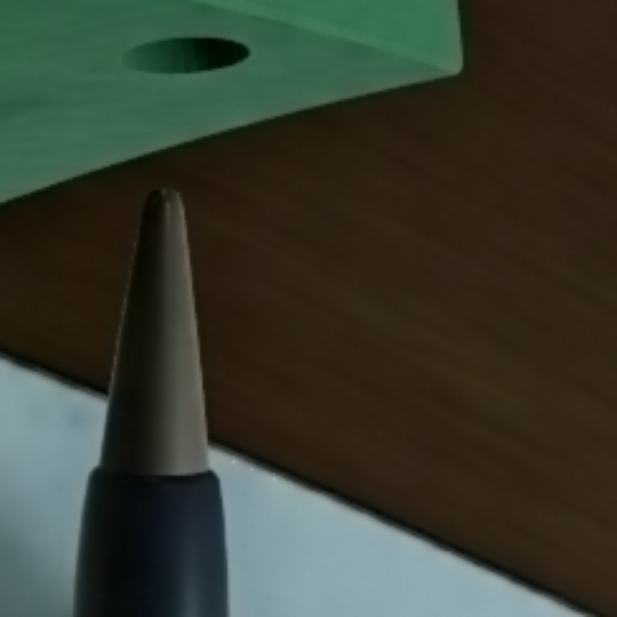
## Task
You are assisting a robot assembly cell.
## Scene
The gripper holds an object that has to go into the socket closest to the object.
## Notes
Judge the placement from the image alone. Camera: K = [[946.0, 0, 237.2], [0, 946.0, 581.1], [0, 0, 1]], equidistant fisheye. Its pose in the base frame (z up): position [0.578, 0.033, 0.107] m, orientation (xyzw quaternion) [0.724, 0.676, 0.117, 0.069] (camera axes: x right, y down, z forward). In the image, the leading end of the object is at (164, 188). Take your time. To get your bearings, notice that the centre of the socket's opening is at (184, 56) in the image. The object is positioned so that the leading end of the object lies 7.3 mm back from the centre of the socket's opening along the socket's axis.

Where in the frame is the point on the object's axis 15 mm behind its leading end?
(151, 441)

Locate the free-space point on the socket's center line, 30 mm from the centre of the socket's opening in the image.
(217, 576)

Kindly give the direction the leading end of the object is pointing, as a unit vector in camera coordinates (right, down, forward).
[0.06, -0.96, -0.26]

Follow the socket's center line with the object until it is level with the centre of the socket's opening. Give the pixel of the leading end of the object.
(157, 70)

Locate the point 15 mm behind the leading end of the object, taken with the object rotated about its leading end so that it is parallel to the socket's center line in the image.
(180, 441)

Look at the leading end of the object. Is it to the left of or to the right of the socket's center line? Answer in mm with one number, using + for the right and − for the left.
-1.6

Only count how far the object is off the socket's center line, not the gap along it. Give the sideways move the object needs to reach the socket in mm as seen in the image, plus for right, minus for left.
+1.6 mm

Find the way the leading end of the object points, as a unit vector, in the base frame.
[-0.99, 0.12, 0.01]

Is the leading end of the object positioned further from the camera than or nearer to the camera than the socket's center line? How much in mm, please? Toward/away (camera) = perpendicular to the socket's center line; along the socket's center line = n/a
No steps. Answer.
2.5 mm further

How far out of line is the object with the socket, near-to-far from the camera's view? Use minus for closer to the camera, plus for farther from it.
+2.5 mm

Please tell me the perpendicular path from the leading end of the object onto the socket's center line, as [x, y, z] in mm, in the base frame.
[0.0, 1.5, 2.6]

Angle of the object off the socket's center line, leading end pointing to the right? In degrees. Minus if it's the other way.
7

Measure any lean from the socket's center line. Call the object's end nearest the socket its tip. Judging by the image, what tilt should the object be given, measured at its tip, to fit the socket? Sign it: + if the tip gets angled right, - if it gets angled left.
-7°

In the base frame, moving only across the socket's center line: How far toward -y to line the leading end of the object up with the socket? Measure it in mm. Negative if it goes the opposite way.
-1.5

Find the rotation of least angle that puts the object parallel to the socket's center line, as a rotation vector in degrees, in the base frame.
[0, -1, 7]
